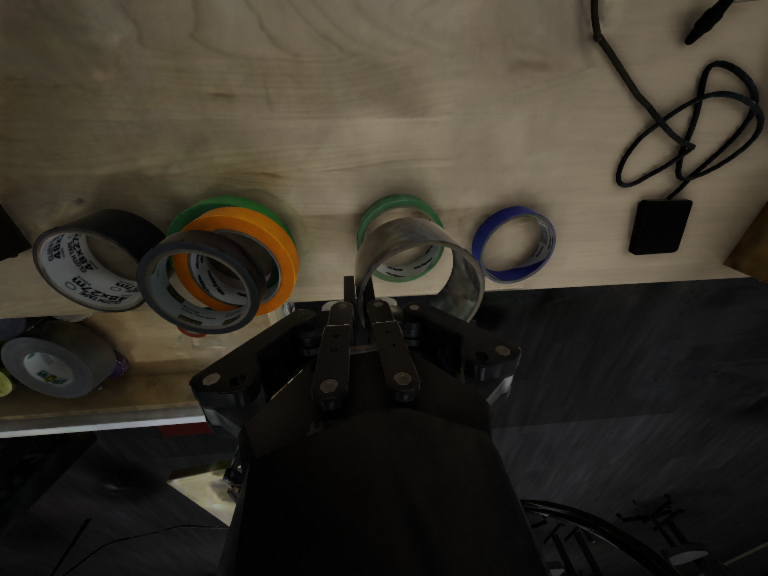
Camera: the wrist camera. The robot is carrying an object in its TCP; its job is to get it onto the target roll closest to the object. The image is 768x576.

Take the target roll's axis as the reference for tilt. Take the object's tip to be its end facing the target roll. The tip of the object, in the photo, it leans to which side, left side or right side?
left

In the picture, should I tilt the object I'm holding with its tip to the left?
No

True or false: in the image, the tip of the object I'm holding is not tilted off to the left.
False

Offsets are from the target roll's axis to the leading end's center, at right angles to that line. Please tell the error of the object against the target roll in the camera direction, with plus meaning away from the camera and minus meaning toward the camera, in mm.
-15.5 mm

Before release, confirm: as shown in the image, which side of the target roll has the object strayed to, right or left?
Left
